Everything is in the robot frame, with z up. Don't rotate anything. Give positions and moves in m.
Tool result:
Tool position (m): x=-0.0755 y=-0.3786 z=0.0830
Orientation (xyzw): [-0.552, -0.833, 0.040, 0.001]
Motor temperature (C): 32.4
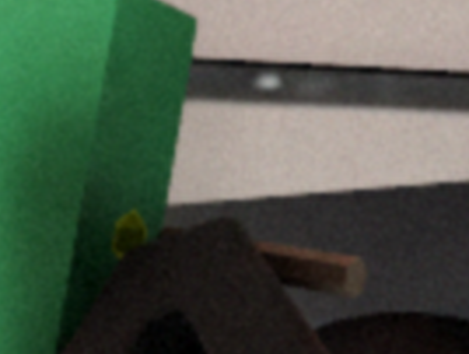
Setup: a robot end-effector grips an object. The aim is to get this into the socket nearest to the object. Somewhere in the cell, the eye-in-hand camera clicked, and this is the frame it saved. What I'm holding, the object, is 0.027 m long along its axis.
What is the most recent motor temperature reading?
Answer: 32.4 C
